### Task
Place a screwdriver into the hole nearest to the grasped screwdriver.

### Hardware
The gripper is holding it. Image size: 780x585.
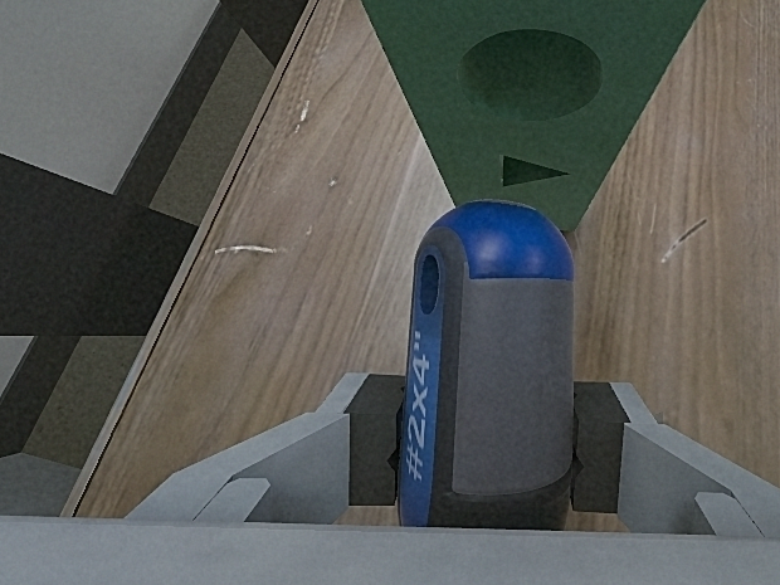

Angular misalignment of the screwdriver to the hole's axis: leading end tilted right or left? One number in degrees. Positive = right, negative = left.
0

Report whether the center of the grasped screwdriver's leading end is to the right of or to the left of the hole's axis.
Left

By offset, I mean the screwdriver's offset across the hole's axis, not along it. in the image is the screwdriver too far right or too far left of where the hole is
too far left

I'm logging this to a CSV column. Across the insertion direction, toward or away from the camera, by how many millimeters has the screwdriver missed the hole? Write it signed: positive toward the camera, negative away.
-1.3

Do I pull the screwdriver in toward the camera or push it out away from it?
Pull it in toward the camera, 1.3 mm.

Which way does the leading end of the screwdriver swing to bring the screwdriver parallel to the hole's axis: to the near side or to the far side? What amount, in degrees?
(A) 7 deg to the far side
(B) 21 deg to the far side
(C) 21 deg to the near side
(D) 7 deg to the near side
A

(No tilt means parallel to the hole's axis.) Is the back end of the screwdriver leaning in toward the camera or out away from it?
away

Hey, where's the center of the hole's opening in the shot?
(529, 83)

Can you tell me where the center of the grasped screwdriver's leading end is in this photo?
(497, 204)

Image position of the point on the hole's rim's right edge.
(601, 85)

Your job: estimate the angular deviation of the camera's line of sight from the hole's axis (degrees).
54

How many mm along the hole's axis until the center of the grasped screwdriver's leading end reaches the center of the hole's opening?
30.5 mm

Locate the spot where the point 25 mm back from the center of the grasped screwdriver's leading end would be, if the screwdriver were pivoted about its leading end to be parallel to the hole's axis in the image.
(492, 321)

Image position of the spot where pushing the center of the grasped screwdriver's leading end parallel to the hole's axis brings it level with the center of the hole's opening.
(503, 85)

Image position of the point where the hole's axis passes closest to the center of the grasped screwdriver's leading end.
(526, 203)
